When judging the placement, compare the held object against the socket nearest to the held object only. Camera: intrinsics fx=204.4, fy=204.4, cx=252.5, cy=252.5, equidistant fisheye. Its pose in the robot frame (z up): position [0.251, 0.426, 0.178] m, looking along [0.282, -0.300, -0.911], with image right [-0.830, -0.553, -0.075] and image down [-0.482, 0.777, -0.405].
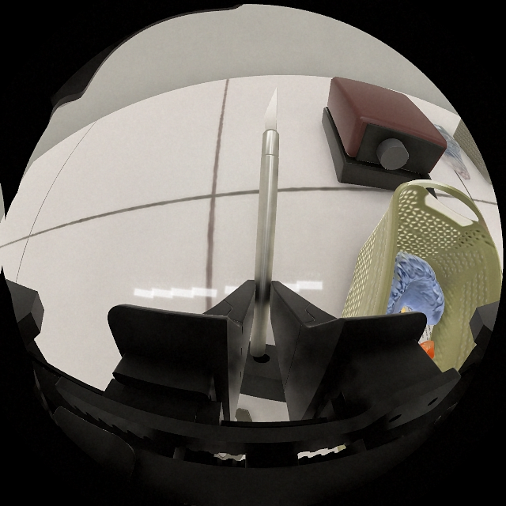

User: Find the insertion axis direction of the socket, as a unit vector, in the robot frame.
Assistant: [-0.38, 0.76, -0.53]
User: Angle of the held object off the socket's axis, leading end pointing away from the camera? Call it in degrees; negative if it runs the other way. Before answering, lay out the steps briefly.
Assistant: If it were straight, the held object would be seen about 54° from end-on
It's seen about 52° from end-on
Its back end leans 54 - 52 = 2° closer to the camera, so its leading end points farther from the camera
=> 2
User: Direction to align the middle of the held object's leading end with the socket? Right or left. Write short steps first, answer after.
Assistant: Leading end at (257, 353), socket at (261, 358)
Gap along the axis ≈ 1.4 mm
Pushed straight in, it lands at (257, 355)
Its miss has a component of 4.8 px left
Scale that way ≈ 1.6 px/mm
Offset = 4.8 / 1.6 = 3.0 mm
=> Right
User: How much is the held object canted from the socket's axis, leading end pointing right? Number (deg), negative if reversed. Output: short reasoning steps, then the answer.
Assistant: Leading end at (257, 353)
50 mm back along its center line: (262, 278)
If it were straight, that would be at (263, 277)
The difference has a component of 0.5 px left
At about 1.85 px/mm, that's 0.5 / 1.85 = 0.3 mm
Its back end leans asin(0.3 / 50) = 0° that way
=> 0
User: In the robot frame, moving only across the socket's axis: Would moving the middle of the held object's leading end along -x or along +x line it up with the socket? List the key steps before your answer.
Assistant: Move right ≈ 3.0 mm, along [-0.88, -0.47, -0.04]
Move farther from the camera ≈ -2.6 mm, along [0.28, -0.45, -0.85]
x: 3.0 × -0.88 + -2.6 × 0.28 = -3.4 mm
=> -x
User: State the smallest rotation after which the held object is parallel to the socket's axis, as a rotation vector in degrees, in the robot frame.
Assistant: [1, 0, 0]
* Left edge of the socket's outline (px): (253, 357)
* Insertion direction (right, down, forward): [-0.06, 0.99, 0.14]
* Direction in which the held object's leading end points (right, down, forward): [-0.05, 0.98, 0.16]
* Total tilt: 1 deg
